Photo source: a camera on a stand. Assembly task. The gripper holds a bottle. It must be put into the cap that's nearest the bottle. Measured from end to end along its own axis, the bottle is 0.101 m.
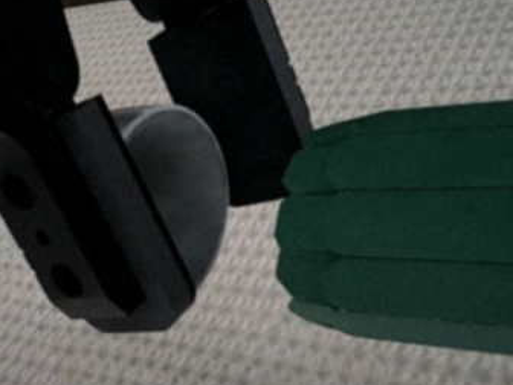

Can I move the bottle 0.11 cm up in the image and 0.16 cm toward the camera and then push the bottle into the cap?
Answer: No. That move goes the wrong way. Tilt the bottle's rear end 2° down in the image and 4° toward the camera, pivoting on its leading end. Shift the bottle 0.11 cm up in the image and 0.16 cm away from the camera. Then slide it straight in.
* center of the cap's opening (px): x=170, y=211
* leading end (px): x=315, y=226
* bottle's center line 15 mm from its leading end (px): x=419, y=228
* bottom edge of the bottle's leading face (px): x=307, y=322
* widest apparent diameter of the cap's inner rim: 187 px
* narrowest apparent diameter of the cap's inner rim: 113 px
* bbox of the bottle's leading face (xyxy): [271, 127, 353, 320]
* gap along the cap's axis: 2.97 cm
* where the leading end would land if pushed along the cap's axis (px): x=164, y=217
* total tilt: 5°
